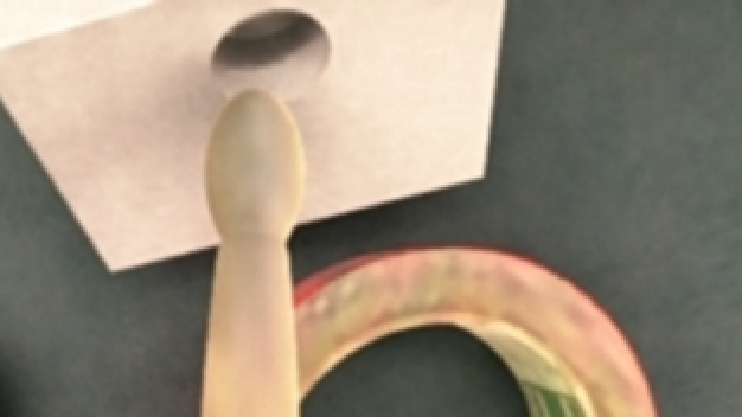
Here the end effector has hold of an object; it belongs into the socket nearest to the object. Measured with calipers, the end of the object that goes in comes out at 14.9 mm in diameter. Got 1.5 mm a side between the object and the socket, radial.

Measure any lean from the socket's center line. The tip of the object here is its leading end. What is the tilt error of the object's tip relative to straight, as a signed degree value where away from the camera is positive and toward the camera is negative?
-13.8°
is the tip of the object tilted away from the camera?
no
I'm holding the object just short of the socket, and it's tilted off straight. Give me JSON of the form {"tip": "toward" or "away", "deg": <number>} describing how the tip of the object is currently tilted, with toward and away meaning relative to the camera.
{"tip": "toward", "deg": 13.8}
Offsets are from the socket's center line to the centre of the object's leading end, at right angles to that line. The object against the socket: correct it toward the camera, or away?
away
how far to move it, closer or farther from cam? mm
farther, 0.8 mm
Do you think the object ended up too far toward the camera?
Yes
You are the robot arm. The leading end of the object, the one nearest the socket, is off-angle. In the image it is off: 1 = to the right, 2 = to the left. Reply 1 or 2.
1
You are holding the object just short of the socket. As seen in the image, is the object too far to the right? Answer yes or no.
No
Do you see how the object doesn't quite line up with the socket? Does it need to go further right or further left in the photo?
It needs to go further right.
